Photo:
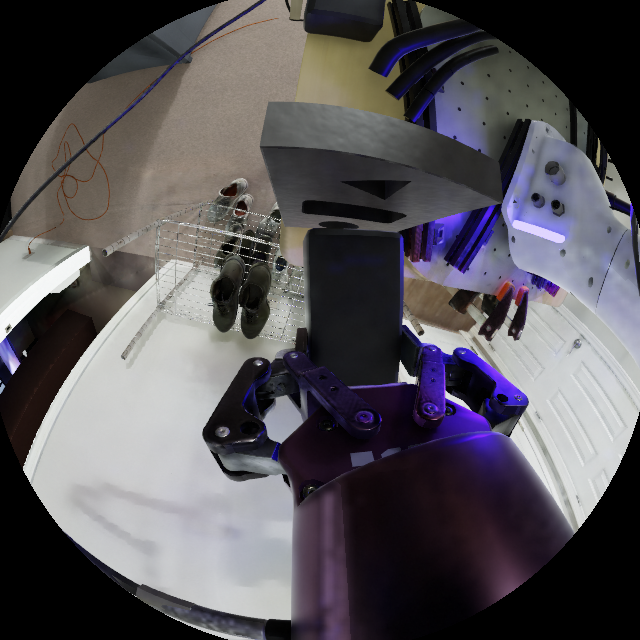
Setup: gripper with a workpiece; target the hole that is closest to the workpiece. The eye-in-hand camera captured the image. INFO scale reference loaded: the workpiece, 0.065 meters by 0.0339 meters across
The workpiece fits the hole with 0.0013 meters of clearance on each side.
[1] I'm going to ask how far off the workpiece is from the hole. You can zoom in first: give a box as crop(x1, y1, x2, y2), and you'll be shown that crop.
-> crop(210, 170, 470, 430)
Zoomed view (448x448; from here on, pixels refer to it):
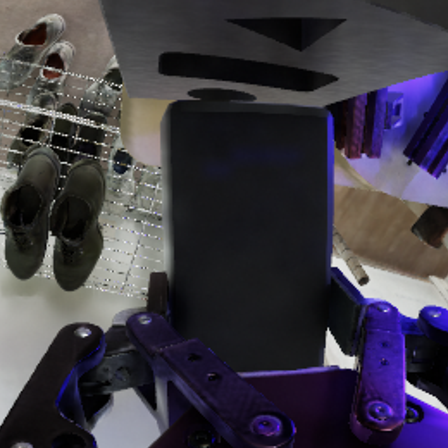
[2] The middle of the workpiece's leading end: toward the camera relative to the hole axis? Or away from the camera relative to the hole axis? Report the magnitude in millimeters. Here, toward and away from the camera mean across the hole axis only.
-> Can't tell exactly from this view: probably between 6.0 mm toward and 5.0 mm away. I'd look again from closer, or from another side.
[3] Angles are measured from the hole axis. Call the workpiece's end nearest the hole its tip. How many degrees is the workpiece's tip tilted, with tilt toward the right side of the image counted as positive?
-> -5.5°
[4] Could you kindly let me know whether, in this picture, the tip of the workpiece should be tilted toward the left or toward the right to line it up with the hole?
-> The tip should be tilted toward the right.
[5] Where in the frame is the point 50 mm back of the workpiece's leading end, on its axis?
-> (246,231)
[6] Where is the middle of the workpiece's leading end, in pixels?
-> (244,107)
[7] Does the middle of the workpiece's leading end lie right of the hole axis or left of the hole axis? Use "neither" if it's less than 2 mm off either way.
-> neither
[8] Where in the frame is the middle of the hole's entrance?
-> (245,73)
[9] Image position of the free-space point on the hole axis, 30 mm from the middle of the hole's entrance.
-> (240,147)
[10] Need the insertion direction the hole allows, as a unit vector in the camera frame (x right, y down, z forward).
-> [0.07, -0.97, -0.22]
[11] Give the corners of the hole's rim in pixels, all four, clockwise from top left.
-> (159,50), (344,77), (307,93), (157,75)
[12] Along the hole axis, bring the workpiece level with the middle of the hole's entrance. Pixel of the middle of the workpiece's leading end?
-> (246,75)
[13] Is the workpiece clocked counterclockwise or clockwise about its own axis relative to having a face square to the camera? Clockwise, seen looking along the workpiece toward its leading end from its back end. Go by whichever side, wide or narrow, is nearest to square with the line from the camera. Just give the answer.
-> clockwise
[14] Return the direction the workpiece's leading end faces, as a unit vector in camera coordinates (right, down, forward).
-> [-0.02, -0.98, -0.20]
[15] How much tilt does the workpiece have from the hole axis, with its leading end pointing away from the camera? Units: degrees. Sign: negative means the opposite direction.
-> 0.4
